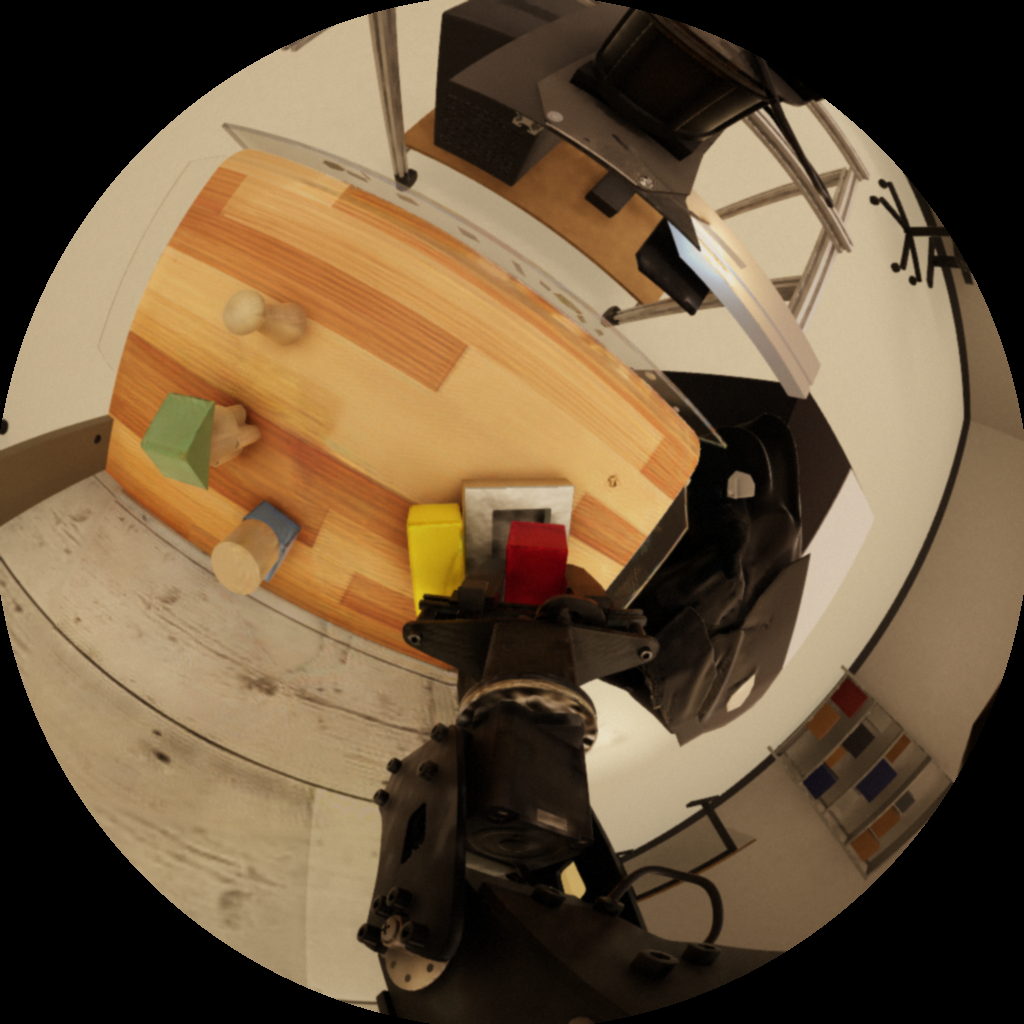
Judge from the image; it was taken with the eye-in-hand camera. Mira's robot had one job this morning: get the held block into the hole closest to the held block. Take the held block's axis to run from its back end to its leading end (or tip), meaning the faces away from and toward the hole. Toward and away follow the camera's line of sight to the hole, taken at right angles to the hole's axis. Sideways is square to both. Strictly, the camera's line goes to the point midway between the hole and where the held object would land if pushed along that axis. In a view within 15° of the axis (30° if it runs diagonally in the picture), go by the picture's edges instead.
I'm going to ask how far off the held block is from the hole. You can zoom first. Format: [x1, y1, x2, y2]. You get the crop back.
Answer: [440, 450, 630, 640]
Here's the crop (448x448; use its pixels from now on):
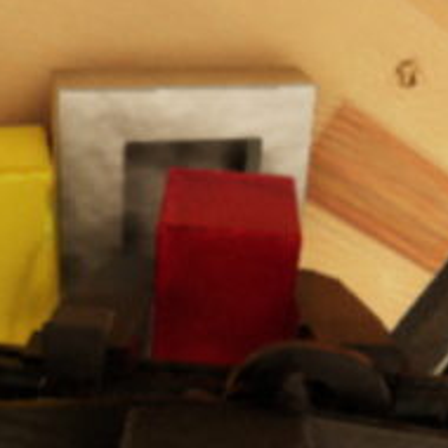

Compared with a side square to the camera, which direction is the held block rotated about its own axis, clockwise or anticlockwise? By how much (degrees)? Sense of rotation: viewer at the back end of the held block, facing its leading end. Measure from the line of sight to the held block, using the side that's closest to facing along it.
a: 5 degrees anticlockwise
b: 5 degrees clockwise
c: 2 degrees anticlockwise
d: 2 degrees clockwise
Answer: d

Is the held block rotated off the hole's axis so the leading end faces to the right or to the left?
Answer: right

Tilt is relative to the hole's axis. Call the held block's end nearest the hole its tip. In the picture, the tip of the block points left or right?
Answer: right

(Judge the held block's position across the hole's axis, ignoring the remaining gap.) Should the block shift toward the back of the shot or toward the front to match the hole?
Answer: Toward the front

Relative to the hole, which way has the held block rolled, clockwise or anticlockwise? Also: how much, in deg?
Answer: 0 degrees

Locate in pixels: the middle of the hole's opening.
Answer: (187, 261)

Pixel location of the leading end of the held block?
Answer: (221, 284)

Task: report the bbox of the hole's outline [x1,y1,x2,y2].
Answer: [119, 137, 263, 372]

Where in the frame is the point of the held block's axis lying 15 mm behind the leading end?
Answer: (219, 318)

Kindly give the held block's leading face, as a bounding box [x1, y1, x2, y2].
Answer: [156, 165, 295, 387]

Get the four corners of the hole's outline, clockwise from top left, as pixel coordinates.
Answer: (123, 141), (263, 137), (241, 361), (119, 372)

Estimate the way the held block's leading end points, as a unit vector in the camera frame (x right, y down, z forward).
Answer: [0.08, -0.37, 0.93]

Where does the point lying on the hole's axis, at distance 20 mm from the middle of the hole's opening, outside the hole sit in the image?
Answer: (206, 303)

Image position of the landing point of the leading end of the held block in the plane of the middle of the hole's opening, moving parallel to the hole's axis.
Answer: (212, 265)

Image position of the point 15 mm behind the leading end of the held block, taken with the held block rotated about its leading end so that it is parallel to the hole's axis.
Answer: (238, 317)
